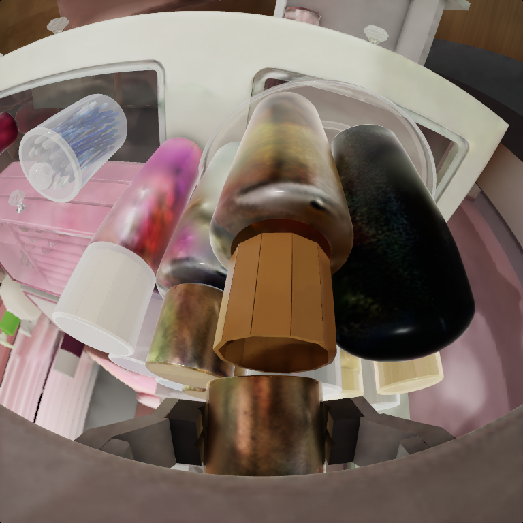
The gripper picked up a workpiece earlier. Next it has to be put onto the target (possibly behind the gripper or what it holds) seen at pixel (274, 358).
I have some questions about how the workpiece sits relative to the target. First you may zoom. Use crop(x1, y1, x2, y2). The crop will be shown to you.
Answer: crop(150, 283, 390, 523)
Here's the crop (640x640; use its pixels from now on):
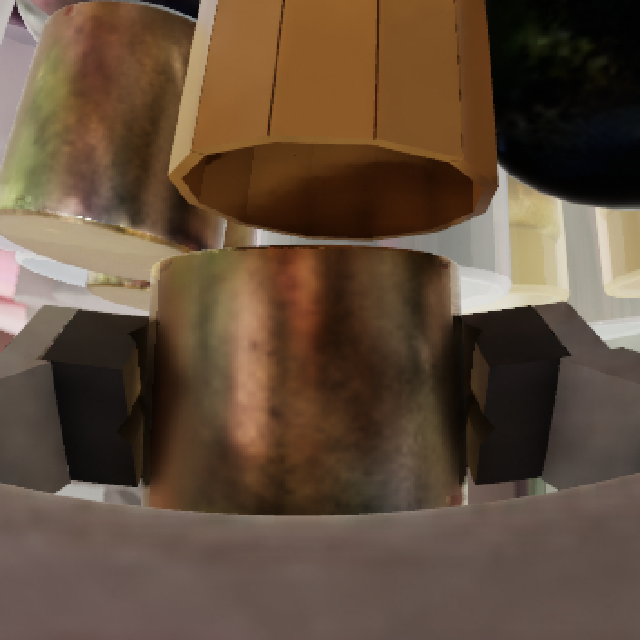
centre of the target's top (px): (332, 201)
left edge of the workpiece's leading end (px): (155, 272)
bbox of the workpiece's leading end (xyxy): [152, 244, 458, 298]
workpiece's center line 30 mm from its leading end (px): (306, 499)
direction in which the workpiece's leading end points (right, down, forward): [0.00, -0.78, 0.62]
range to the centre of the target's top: 7.2 cm
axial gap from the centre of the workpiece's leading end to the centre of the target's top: 4 mm
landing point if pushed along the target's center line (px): (307, 248)
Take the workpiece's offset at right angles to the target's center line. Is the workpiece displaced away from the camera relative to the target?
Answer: Yes
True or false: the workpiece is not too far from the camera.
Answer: False
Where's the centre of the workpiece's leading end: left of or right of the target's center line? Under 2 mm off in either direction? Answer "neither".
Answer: left
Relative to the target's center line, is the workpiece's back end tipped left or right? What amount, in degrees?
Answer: right, 4 degrees
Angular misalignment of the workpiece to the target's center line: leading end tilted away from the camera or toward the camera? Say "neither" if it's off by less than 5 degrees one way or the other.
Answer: neither
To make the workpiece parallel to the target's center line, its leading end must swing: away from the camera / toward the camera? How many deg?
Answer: away, 1 degree
